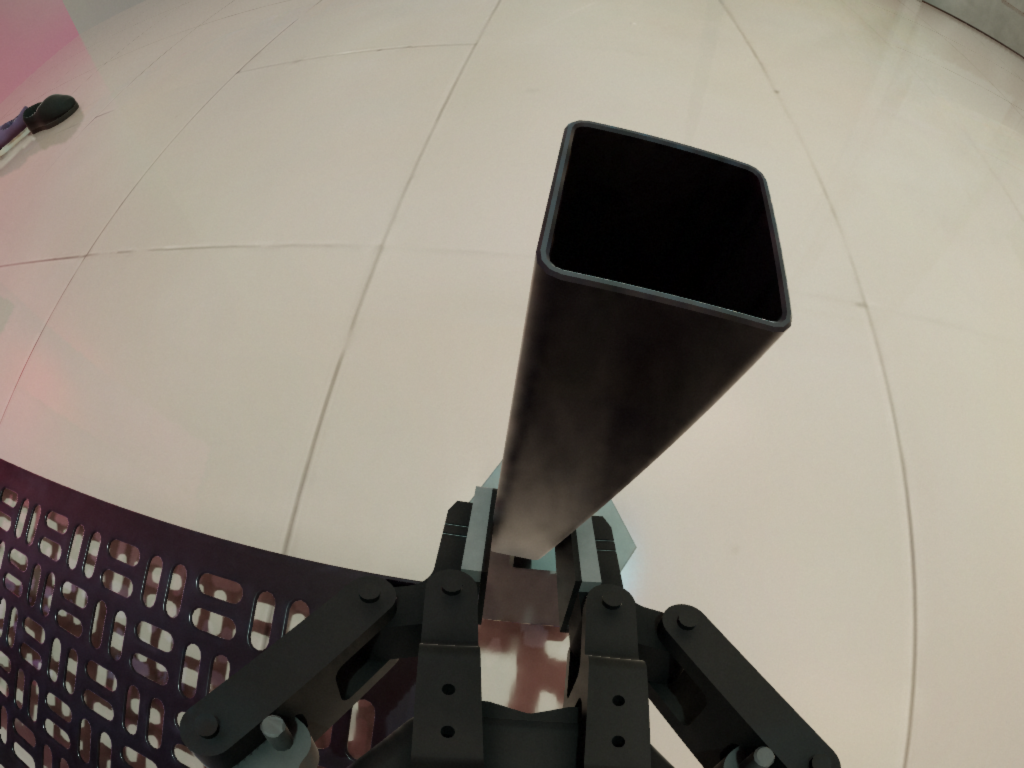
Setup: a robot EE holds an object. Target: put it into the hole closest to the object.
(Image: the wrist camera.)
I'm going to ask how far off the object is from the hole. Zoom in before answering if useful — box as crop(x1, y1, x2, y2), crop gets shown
crop(420, 430, 600, 610)
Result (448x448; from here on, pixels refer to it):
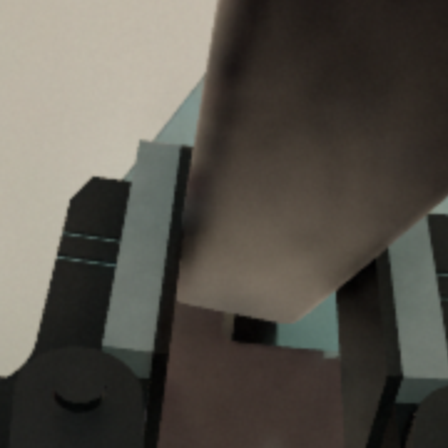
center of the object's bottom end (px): (247, 249)
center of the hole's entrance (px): (301, 276)
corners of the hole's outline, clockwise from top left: (236, 199), (379, 211), (368, 353), (220, 340)
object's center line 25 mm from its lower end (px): (261, 222)
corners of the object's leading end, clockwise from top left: (195, 173), (323, 199), (300, 326), (167, 300)
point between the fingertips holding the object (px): (267, 247)
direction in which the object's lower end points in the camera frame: [-0.07, 0.43, 0.90]
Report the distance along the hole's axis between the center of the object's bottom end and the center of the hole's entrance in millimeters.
Hard to tell when looking along the axis: probably 12 to 35 mm. A look from the side would help.
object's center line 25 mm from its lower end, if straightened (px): (241, 215)
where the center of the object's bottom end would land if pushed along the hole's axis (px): (251, 274)
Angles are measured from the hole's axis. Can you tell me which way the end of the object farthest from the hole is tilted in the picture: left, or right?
Right
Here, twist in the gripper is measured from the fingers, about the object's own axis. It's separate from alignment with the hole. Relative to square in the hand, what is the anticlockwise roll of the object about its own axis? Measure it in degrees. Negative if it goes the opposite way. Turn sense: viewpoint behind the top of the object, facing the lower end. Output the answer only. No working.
-5.5
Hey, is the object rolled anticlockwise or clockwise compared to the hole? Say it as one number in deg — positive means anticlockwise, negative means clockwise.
-5.0
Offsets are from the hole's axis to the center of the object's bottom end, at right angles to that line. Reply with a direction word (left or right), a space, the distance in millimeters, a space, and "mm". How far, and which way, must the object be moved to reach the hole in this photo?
right 9 mm
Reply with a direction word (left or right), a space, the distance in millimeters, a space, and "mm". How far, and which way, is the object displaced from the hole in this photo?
left 9 mm
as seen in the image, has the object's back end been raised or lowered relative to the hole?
it's been lowered.
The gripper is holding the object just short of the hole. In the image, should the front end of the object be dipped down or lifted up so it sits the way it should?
down
